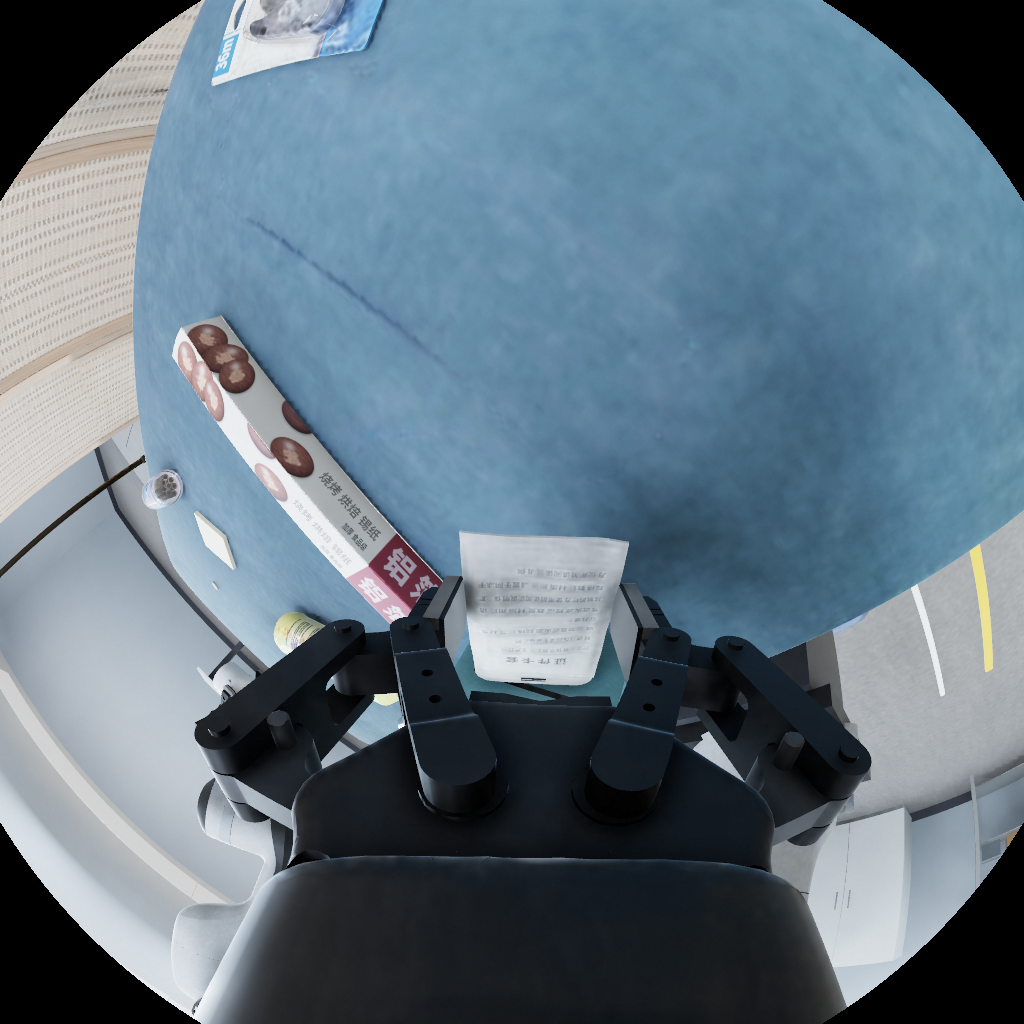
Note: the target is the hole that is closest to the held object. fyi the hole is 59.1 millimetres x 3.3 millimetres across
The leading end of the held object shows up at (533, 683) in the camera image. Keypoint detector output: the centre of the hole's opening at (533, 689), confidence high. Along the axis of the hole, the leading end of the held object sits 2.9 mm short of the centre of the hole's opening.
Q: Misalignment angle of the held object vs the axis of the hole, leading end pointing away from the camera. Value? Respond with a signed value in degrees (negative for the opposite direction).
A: +0.9
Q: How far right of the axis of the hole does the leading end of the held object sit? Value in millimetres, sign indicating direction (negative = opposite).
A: 0.0
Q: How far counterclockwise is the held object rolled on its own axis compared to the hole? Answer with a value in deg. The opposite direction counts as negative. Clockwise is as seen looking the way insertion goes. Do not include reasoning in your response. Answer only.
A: +17.7
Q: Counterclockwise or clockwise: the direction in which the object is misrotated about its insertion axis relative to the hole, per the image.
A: counterclockwise
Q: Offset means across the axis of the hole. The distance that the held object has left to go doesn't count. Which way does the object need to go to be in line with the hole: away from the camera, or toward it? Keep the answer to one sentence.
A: It needs to go toward the camera.
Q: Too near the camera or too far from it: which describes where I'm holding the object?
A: Too far from it.
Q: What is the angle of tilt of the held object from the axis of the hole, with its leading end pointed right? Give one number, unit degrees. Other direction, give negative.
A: -0.5
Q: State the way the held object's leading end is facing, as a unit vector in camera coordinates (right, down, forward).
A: [0.01, 0.79, 0.61]
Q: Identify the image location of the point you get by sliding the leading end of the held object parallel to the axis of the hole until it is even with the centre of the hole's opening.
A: (533, 685)
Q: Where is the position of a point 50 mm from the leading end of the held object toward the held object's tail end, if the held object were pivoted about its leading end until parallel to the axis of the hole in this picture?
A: (536, 622)
